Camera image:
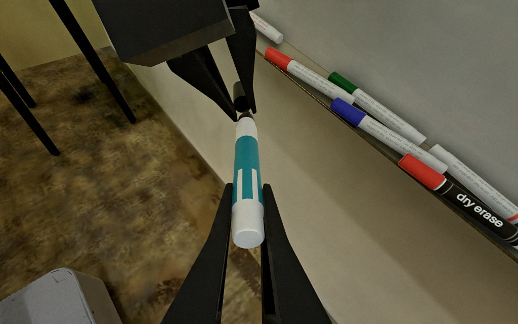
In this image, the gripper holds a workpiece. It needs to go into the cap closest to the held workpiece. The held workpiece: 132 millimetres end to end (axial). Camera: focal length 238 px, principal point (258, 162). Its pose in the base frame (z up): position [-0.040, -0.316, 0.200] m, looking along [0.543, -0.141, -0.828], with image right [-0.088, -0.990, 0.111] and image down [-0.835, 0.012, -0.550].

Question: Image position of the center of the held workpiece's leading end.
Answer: (246, 110)
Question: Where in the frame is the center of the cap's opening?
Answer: (242, 104)
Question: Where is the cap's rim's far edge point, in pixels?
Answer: (243, 111)
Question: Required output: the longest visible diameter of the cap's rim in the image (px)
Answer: 15 px
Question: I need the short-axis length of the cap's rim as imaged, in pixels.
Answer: 14 px
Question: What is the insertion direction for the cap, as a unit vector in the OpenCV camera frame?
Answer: [-0.12, -0.64, 0.76]
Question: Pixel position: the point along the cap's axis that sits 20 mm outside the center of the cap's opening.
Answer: (244, 114)
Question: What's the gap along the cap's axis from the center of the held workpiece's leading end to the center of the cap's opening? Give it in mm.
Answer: 22.0 mm
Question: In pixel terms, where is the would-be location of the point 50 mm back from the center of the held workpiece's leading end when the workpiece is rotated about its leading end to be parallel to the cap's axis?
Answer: (251, 143)
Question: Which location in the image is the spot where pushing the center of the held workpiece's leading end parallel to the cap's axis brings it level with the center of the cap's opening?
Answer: (244, 99)
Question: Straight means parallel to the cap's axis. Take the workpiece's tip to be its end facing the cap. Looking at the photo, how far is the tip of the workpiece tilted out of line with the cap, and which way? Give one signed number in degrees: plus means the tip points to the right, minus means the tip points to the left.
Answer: 4°
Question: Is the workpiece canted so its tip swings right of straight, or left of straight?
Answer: Right
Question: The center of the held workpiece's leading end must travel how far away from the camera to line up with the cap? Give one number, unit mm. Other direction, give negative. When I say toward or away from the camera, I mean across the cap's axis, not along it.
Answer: 5.2
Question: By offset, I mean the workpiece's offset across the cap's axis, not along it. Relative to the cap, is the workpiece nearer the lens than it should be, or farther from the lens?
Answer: Nearer
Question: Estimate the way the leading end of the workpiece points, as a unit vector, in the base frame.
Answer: [0.94, -0.07, -0.34]
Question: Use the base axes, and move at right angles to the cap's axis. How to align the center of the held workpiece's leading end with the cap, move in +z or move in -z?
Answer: -z
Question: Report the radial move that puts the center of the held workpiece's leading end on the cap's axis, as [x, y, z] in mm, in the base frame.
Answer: [-1.6, 1.4, -5.4]
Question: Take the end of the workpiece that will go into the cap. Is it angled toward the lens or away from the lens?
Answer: Away from the lens
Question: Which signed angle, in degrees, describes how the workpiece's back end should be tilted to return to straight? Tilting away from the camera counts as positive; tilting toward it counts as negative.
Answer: +4°
